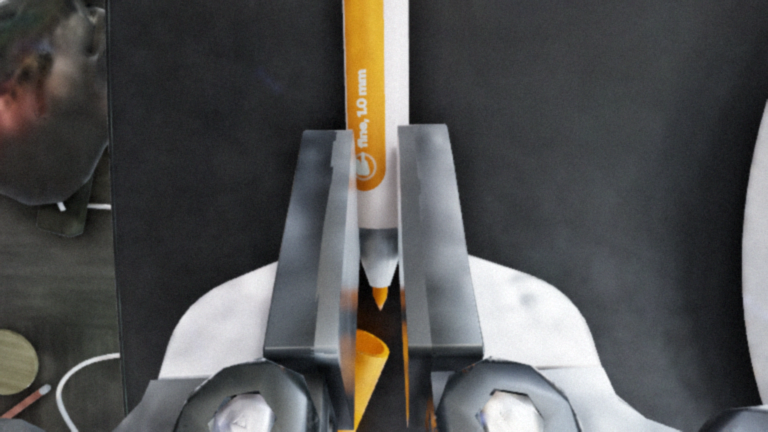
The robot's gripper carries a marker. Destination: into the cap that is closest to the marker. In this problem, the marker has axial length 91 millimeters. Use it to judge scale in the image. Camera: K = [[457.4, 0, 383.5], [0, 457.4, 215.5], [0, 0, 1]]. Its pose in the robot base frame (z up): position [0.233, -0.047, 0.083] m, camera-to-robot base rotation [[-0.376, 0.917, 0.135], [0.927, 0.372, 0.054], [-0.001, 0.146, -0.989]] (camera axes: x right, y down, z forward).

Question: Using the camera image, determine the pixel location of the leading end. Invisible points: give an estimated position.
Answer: [380, 311]
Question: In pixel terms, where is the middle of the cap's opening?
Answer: [364, 341]
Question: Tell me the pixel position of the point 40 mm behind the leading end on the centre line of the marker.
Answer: [376, 79]
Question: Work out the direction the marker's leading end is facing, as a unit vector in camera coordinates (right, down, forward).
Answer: [0.02, 0.99, 0.17]
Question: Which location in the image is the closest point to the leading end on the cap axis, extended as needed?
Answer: [379, 304]
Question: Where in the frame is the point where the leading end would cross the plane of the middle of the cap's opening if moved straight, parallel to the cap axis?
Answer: [364, 349]
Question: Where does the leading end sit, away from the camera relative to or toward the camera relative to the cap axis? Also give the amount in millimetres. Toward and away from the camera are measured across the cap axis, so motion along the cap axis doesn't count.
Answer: Toward, 3 mm
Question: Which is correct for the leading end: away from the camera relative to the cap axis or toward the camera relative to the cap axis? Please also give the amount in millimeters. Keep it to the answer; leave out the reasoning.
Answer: Toward, 3 mm
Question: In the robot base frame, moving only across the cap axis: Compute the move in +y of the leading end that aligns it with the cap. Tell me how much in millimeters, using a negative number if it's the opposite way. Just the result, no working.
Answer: 0
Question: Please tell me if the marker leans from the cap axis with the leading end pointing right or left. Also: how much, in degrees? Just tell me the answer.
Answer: Right, 23°
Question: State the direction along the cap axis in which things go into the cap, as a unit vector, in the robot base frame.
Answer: [1.00, 0.00, 0.00]
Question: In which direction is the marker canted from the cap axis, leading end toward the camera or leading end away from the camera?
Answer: Away
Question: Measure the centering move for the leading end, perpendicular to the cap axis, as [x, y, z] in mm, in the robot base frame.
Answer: [0.0, -0.2, -3.3]
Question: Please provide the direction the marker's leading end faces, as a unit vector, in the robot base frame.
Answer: [0.92, 0.39, -0.02]
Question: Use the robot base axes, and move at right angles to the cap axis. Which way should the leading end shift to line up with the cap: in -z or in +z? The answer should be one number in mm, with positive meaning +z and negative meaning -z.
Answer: -3
